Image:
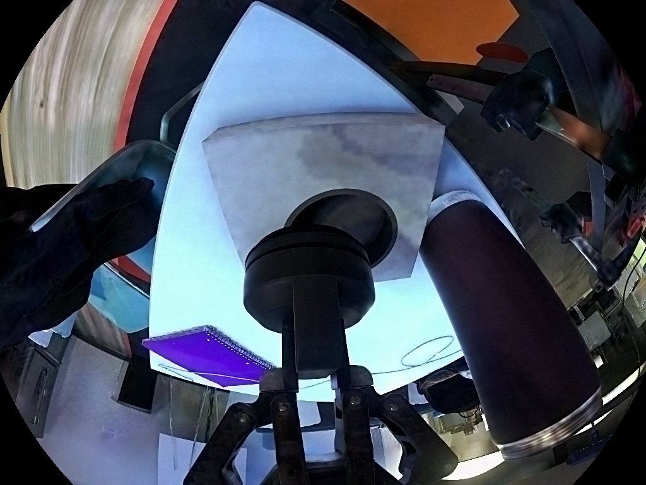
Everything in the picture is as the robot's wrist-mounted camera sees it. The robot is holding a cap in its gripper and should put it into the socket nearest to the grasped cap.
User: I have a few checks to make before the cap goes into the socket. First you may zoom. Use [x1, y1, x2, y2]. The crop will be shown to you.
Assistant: [170, 100, 470, 400]
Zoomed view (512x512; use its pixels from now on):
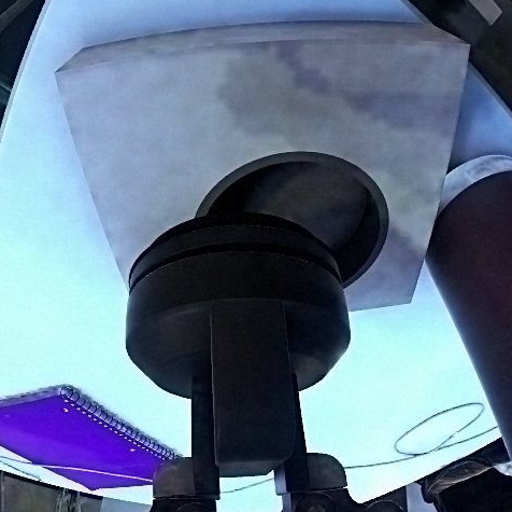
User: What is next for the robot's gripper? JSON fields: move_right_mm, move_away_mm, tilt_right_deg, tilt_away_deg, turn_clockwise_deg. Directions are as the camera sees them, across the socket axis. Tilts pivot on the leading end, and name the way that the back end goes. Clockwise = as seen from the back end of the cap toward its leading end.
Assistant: {"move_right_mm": 25.2, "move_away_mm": 10.0, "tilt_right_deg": 1, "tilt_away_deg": -11, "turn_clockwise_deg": 0}
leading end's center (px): (234, 273)
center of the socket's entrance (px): (292, 241)
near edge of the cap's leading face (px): (218, 213)
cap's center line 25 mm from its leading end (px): (238, 333)
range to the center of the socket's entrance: 18.0 cm
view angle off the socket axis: 42 deg
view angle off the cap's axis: 57 deg
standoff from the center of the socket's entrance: 25.0 mm
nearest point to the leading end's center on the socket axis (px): (301, 282)
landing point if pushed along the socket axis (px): (232, 231)
